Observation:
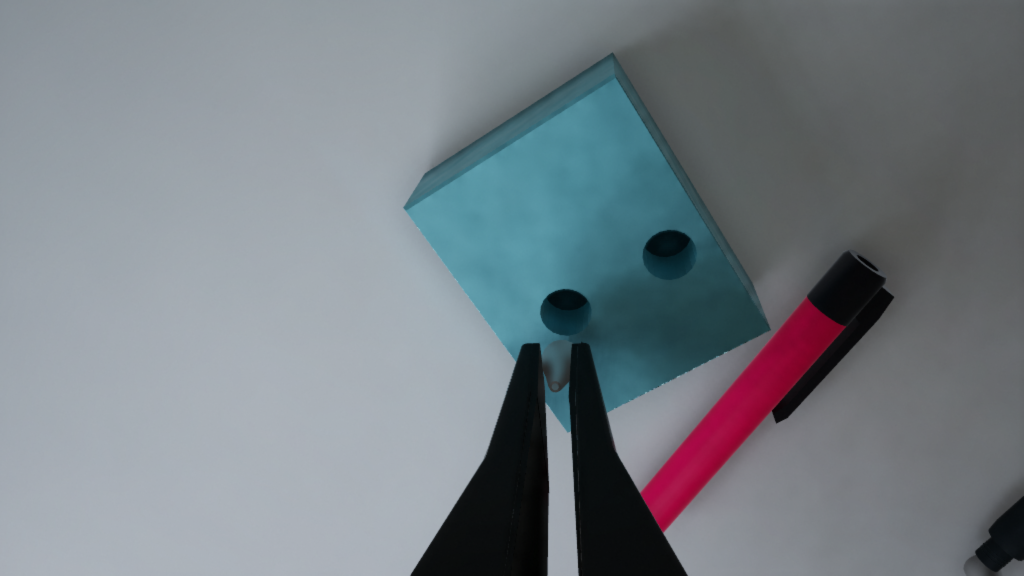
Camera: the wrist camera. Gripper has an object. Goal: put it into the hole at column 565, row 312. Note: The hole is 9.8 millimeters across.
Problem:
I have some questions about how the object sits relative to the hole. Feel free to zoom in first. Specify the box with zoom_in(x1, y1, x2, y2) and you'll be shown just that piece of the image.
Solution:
zoom_in(440, 220, 690, 470)
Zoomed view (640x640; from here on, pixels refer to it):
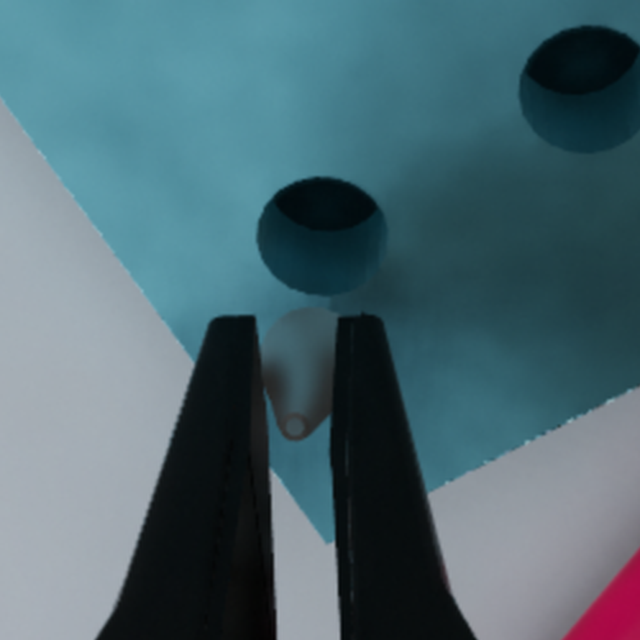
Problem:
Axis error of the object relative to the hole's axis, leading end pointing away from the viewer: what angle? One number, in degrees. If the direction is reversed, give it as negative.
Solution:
15
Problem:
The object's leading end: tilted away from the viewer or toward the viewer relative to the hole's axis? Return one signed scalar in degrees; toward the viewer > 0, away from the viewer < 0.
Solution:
-15
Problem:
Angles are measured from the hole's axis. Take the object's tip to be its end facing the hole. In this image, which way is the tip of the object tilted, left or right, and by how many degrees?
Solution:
Right, 3 degrees
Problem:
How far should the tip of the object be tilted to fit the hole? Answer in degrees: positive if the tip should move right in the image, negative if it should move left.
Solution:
-3°
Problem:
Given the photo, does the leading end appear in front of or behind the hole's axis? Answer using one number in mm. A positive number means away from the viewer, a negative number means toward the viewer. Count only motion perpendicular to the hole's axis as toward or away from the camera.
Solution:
8.0
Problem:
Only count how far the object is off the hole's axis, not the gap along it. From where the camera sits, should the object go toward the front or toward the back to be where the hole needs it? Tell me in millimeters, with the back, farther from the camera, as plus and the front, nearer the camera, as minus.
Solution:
-8.0 mm
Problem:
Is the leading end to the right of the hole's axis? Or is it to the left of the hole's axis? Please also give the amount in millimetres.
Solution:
0.0 mm
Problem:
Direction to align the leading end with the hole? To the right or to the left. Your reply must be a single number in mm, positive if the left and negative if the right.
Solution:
0.0
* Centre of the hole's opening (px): (322, 237)
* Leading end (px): (312, 357)
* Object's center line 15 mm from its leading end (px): (298, 409)
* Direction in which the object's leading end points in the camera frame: [0.12, -0.16, 0.98]
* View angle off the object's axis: 14 degrees
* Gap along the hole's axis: 4.2 mm
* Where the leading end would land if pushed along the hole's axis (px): (314, 331)
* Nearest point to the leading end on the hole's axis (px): (320, 261)
